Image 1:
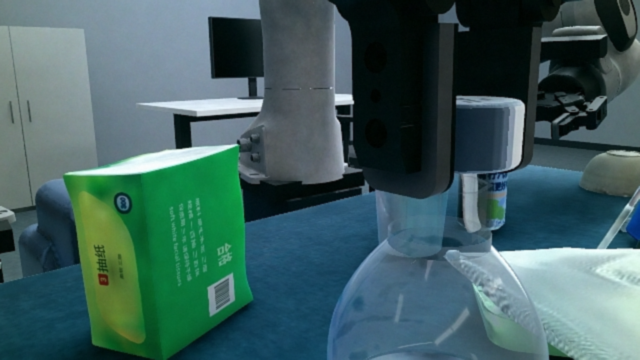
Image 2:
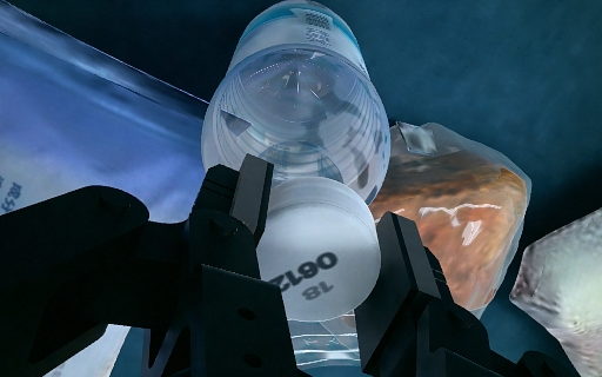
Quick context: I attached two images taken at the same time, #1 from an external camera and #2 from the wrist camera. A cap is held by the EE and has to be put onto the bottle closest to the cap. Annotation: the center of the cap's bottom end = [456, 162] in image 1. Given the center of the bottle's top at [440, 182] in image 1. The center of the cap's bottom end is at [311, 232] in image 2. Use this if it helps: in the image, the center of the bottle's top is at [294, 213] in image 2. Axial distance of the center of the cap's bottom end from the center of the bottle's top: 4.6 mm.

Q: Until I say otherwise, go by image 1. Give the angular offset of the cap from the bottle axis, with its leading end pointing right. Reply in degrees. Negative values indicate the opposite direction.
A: 0.1

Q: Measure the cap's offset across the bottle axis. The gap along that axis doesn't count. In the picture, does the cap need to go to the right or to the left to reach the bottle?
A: It needs to go to the left.

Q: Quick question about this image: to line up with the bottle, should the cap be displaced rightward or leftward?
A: It should be displaced leftward.

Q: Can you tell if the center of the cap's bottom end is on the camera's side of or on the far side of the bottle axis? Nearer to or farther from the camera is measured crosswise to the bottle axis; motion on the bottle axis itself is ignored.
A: Far side

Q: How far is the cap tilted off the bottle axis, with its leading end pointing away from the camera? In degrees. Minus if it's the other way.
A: 0.4
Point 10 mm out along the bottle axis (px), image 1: [442, 143]
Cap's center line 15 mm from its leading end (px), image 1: [458, 103]
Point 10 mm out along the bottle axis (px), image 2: [294, 232]
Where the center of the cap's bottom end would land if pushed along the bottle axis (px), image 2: [310, 223]
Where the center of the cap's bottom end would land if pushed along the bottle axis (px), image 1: [455, 180]

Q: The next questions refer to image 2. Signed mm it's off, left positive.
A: -4 mm

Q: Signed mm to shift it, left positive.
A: 4 mm
